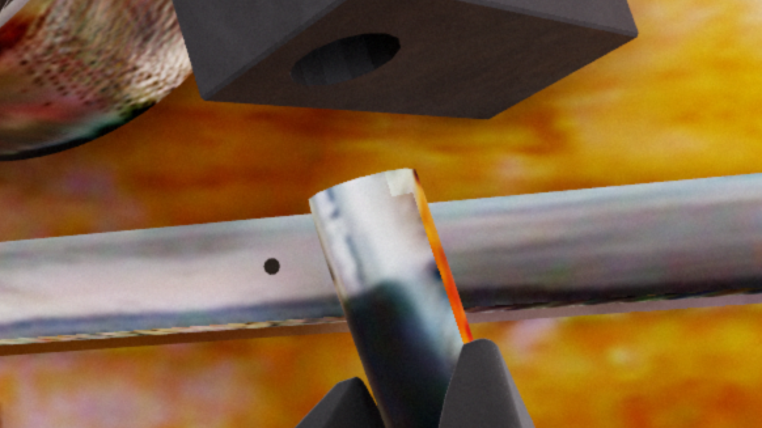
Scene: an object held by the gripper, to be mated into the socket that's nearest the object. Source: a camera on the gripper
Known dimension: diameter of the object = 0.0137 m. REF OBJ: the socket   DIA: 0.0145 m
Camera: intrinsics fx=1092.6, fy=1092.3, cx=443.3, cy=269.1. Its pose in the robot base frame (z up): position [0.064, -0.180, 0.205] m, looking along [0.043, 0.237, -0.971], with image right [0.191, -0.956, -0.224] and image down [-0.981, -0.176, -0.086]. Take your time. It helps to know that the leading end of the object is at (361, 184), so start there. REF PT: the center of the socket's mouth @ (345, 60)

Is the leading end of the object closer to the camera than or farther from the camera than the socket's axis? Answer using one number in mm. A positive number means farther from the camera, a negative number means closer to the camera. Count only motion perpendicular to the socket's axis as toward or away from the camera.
-4

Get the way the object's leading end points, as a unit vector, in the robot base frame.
[0.87, 0.48, 0.09]

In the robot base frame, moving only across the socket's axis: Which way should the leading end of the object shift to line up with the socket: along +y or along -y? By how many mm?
-y, 2 mm

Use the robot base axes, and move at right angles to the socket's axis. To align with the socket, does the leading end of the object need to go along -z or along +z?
-z

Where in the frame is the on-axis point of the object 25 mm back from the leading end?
(427, 386)

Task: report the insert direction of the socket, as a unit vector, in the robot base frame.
[0.87, 0.49, 0.00]

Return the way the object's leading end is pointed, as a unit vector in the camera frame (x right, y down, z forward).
[-0.31, -0.95, 0.06]

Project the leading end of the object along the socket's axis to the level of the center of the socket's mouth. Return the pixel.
(321, 56)

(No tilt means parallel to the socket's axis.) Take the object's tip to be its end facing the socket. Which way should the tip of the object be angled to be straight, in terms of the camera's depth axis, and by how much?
Away from the camera, 5°

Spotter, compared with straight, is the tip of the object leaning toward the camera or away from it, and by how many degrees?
Toward the camera, 5°

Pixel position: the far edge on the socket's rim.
(351, 79)

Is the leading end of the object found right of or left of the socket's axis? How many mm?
Left, 3 mm

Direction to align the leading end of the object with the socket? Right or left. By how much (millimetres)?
Right, 3 mm

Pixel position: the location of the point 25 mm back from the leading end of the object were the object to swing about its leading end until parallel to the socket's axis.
(425, 386)

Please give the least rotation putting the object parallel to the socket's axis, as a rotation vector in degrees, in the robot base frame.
[-3, 5, 1]

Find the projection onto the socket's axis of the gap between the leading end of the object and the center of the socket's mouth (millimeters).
17 mm
